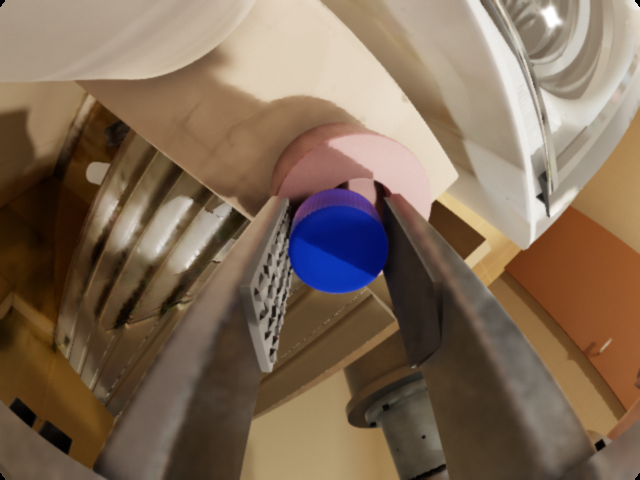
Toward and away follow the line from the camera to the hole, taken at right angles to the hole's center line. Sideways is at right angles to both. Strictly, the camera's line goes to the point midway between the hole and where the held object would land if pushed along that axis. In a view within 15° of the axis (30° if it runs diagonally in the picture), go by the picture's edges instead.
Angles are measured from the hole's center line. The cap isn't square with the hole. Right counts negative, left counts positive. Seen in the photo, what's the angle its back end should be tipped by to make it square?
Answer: -9°
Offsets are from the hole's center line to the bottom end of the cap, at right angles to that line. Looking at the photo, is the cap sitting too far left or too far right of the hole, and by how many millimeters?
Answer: Too far left, 9.1 mm
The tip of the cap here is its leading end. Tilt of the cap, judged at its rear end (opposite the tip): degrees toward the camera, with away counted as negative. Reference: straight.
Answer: 8°
